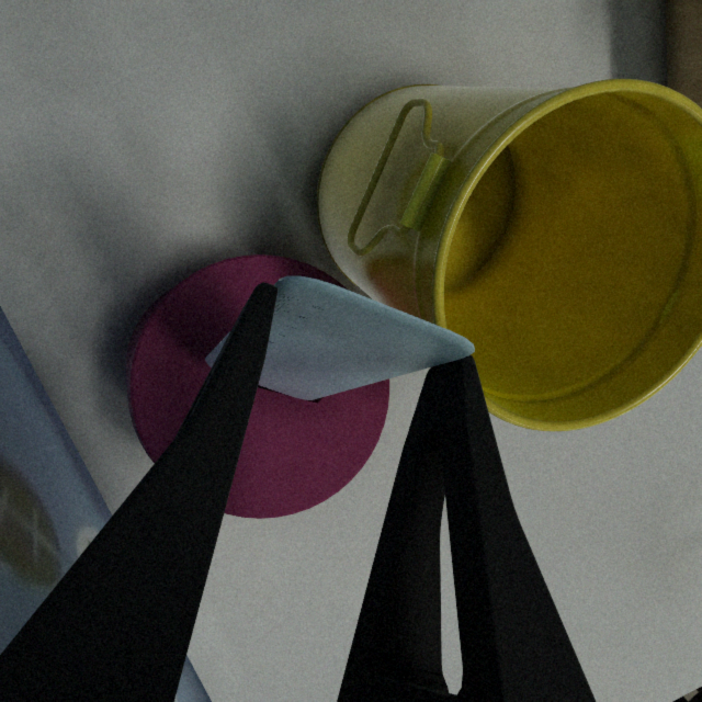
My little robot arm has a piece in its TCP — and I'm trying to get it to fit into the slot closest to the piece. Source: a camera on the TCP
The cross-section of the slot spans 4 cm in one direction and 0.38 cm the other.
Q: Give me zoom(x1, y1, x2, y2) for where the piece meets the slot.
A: zoom(60, 140, 430, 510)
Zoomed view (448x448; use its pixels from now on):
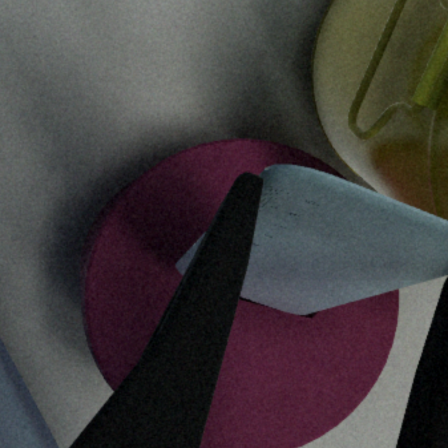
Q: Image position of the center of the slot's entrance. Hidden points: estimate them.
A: [252, 296]
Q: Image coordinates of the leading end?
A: [238, 293]
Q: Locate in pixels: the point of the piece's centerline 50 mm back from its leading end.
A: [282, 271]
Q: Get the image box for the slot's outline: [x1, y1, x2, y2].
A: [180, 270, 319, 320]
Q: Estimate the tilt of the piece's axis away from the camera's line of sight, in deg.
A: 12°
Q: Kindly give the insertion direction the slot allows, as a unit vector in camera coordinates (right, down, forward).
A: [-0.33, 0.07, 0.94]
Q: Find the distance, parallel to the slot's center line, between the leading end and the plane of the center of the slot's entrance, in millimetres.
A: Unclear when looking along the axis: probably 0 to 20 mm. A look from the side would help.
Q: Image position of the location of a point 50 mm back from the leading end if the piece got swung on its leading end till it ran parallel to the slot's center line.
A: [285, 286]
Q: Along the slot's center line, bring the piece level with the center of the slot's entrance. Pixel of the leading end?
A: [233, 294]
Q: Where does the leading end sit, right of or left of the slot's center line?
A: Left
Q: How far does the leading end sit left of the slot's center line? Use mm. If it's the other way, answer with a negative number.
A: 5.3
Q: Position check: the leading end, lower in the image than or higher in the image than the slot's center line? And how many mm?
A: Higher, 0.4 mm
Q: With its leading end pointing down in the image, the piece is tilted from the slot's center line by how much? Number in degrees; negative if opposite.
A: 4
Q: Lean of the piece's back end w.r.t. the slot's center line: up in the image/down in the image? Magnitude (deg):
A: Up, 4°
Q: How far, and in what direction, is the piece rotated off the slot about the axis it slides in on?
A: 4 degrees clockwise
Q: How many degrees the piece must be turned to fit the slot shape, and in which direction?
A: 4° counterclockwise
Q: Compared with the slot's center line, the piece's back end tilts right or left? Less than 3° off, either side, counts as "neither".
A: neither
